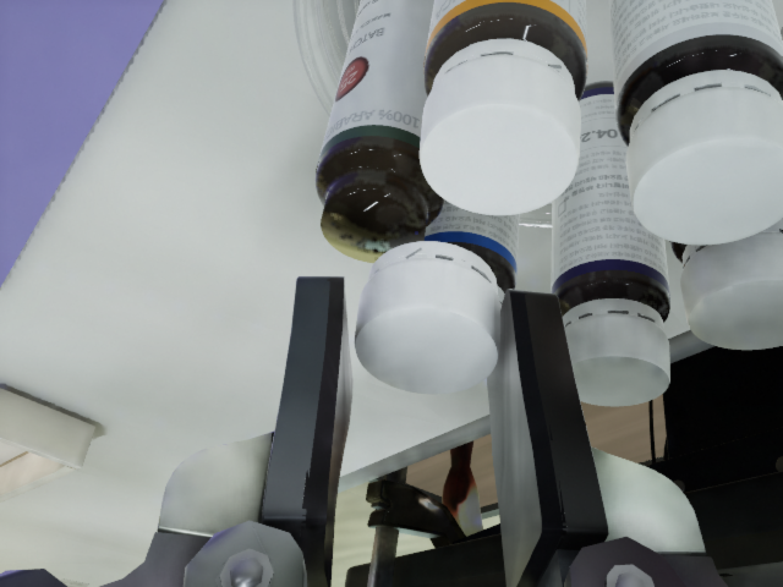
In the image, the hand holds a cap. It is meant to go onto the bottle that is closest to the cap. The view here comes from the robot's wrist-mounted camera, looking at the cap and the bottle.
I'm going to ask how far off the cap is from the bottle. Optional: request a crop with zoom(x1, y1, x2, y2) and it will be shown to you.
zoom(240, 80, 600, 440)
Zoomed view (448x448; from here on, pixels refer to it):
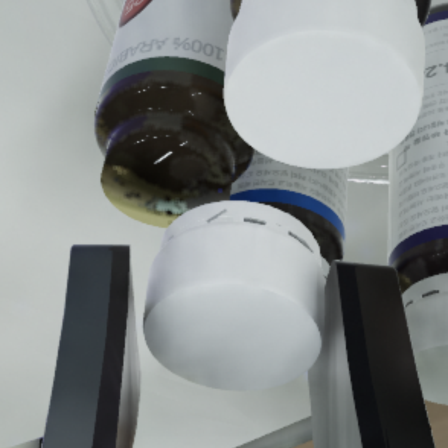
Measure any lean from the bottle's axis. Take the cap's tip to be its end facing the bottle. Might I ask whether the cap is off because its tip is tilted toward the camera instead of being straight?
No
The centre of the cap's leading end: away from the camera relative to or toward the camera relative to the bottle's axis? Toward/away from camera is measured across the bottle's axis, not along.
toward
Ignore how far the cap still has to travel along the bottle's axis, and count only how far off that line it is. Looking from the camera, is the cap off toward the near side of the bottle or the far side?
Near side
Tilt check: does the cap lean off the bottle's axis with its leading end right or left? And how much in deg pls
left, 1°
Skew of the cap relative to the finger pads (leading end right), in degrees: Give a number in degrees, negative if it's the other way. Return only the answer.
5
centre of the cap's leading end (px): (239, 258)
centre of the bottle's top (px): (165, 189)
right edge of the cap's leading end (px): (319, 270)
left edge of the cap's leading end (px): (159, 246)
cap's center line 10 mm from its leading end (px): (233, 319)
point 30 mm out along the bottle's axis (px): (128, 380)
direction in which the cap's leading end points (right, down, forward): [0.11, -0.74, 0.66]
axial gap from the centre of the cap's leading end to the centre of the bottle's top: 12.5 mm
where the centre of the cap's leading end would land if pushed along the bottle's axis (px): (249, 182)
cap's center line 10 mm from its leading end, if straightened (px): (231, 325)
